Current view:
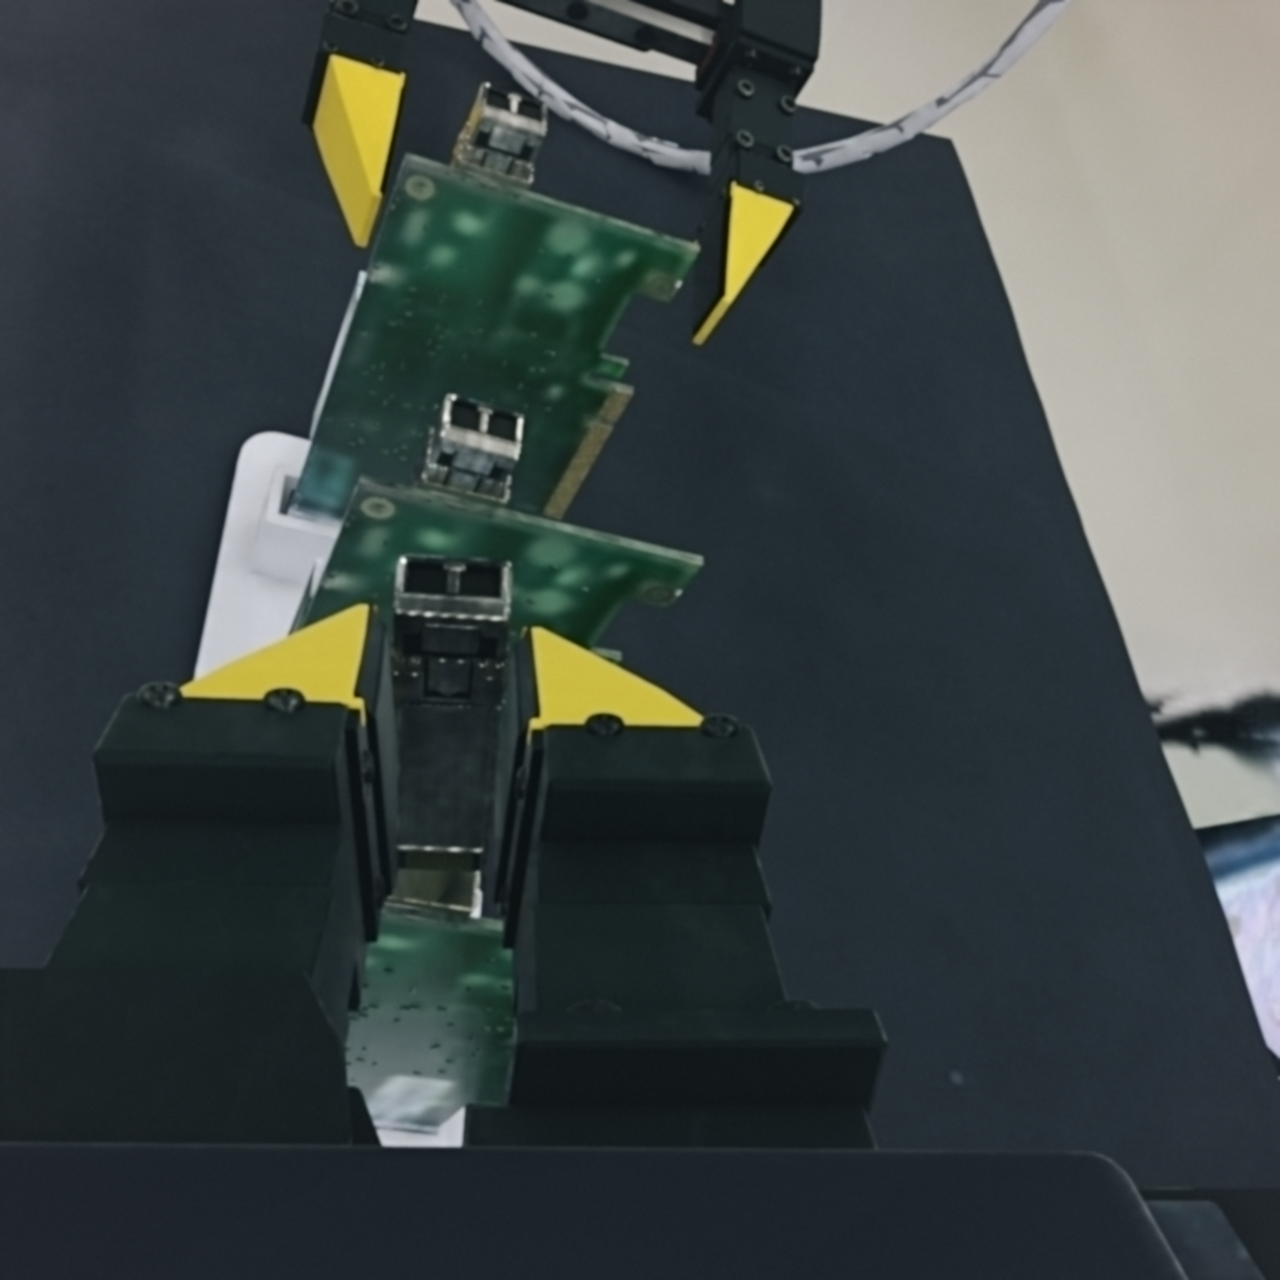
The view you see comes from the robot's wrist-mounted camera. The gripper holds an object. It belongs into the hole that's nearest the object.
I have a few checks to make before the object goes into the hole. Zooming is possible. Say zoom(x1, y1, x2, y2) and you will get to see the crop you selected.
zoom(340, 560, 790, 1010)
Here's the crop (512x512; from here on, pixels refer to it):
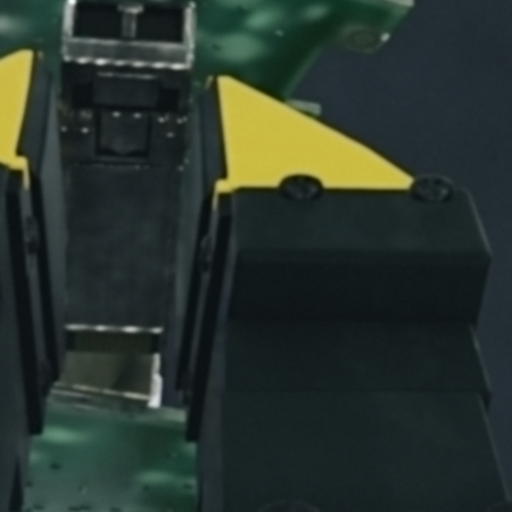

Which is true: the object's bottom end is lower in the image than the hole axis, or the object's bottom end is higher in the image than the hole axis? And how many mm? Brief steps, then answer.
Leading end at (112, 353), hole at (101, 354)
Gap along the axis ≈ 4.4 mm
Pushed straight in, it lands at (103, 365)
Its miss has a component of 11.0 px toward the bottom of the picture
Scale that way ≈ 7.27 px/mm
Offset = 11.0 / 7.27 = 1.5 mm
Final answer: Lower, 1.5 mm

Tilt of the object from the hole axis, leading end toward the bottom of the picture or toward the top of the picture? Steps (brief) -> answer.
Leading end at (112, 353)
50 mm back along its center line: (127, 70)
If it were straight, that would be at (241, 177)
The difference has a component of 98.8 px toward the top of the picture
At about 8.24 px/mm, that's 98.8 / 8.24 = 12.0 mm
Its top leans asin(12.0 / 50) = 14° that way, so its leading end points toward the bottom of the picture
Final answer: Down

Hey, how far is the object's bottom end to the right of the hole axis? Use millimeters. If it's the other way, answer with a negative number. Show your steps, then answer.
Leading end at (112, 353), hole at (101, 354)
Gap along the axis ≈ 4.4 mm
Pushed straight in, it lands at (103, 365)
Its miss has a component of 2.8 px to the right
Scale that way ≈ 7.63 px/mm
Offset = 2.8 / 7.63 = 0.4 mm
Final answer: 0.4

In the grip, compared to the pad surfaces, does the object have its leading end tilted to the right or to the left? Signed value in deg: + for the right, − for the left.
0

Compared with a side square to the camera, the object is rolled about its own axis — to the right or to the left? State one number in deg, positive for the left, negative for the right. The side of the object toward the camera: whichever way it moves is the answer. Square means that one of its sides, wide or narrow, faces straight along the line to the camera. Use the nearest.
0

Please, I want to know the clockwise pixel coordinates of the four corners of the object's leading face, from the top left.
(60, 324), (167, 328), (165, 382), (55, 378)

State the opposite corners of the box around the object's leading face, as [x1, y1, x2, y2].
[55, 324, 167, 382]

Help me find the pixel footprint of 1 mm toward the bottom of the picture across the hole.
7.3

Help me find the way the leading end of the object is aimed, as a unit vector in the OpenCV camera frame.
[-0.12, 0.71, 0.70]
